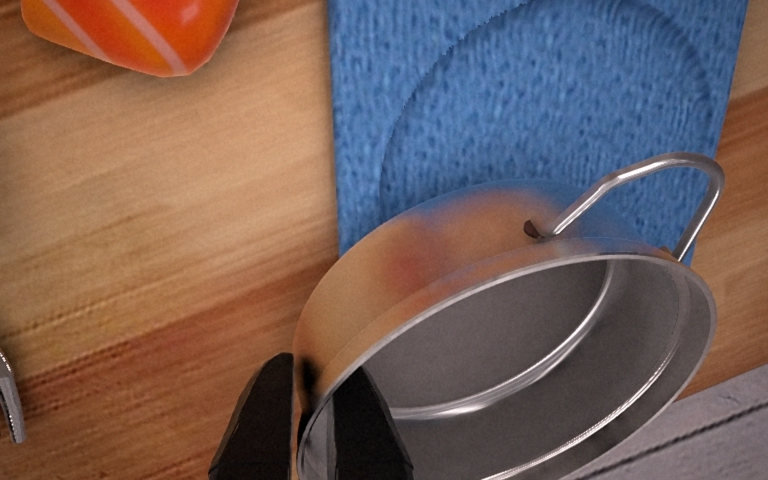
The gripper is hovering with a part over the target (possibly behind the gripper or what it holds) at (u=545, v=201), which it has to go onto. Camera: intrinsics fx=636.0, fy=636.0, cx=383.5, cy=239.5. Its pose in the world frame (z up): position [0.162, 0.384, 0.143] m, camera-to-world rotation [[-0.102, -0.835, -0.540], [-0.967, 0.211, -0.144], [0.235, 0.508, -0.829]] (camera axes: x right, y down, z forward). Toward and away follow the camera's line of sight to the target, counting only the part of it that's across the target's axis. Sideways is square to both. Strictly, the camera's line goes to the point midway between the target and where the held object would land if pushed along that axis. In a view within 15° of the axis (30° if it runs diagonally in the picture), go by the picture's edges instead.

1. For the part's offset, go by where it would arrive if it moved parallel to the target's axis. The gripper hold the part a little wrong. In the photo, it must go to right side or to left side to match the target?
Right side

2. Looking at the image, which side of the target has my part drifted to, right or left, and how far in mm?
Left, 34.4 mm

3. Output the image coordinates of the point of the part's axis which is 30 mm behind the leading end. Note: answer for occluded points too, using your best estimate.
x=511, y=409

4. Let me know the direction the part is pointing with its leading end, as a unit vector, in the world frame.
[0.21, 0.03, -0.98]

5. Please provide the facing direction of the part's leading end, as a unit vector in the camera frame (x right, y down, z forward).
[-0.28, -0.66, 0.69]

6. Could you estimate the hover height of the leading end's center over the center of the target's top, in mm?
10.9 mm

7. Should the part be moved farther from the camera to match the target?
No

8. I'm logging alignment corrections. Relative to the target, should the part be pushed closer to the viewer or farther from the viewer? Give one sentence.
It should be pushed closer to the viewer.

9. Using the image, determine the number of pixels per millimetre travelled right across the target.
3.9

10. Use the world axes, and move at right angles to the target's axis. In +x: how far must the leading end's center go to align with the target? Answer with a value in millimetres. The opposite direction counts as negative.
21.3

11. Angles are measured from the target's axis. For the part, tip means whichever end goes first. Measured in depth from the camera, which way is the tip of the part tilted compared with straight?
Toward the camera

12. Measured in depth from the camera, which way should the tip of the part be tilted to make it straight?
Away from the camera

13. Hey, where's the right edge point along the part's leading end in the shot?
x=614, y=219

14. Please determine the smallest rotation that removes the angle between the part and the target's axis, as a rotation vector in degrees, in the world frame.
[-2, 12, 0]

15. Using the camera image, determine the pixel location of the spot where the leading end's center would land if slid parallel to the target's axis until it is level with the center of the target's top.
x=450, y=288

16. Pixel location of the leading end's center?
x=463, y=312

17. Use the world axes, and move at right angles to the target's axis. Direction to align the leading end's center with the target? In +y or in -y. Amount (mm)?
-y, 27.5 mm

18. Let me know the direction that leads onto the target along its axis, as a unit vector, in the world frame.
[0.00, 0.00, -1.00]
